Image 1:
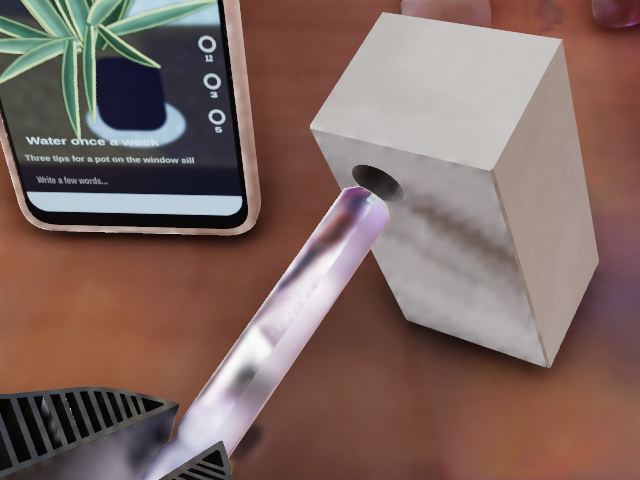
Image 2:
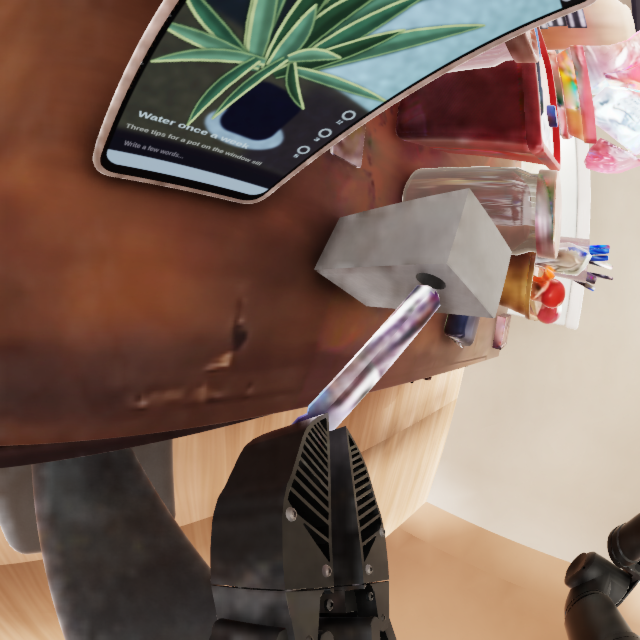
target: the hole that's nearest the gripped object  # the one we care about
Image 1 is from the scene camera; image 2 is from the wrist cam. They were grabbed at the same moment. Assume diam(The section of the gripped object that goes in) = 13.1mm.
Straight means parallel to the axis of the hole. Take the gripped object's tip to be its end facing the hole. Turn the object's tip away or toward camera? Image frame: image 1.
away
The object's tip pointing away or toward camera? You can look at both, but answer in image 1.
toward
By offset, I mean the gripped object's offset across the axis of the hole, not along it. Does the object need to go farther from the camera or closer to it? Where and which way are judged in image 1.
Farther from the camera, by 1.7 mm.
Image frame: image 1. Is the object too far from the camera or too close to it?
Too close to the camera, by 1.7 mm.
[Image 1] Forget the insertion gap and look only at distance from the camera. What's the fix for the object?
Move it away from the camera.
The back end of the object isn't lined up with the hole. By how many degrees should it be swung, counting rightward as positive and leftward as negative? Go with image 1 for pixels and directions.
+4°
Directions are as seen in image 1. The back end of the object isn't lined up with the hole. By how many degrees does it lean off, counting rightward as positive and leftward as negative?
-4°
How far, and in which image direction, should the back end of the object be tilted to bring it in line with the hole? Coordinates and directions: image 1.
4° to the right
